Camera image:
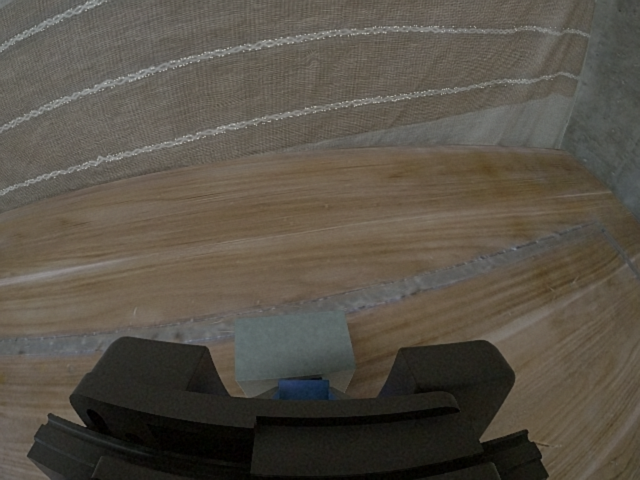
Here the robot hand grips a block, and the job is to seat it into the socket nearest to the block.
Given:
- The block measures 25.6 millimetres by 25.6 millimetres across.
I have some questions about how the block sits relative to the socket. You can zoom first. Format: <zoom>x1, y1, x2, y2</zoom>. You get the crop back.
<zoom>260, 310, 360, 410</zoom>
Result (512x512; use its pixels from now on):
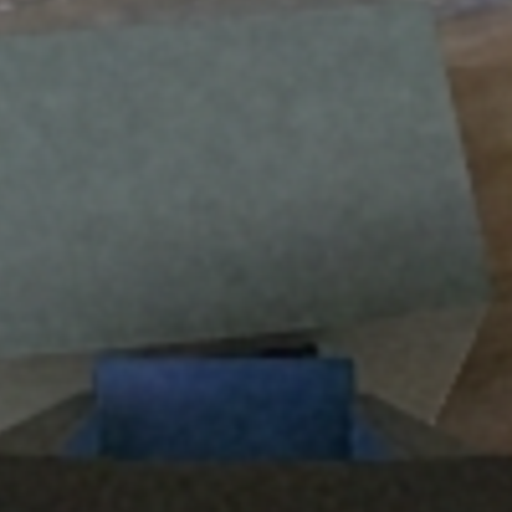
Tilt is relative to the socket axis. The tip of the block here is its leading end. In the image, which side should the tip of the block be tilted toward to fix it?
Left
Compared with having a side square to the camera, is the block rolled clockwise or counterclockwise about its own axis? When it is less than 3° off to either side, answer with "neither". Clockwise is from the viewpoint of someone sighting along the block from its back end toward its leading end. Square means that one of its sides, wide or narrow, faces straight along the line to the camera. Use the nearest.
neither
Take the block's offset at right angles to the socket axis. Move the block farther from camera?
Yes
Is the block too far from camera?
No
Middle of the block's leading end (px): (226, 388)
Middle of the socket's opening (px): (218, 388)
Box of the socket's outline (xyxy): [92, 340, 343, 427]
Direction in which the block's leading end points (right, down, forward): [-0.02, -0.73, 0.68]
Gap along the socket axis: 4 mm
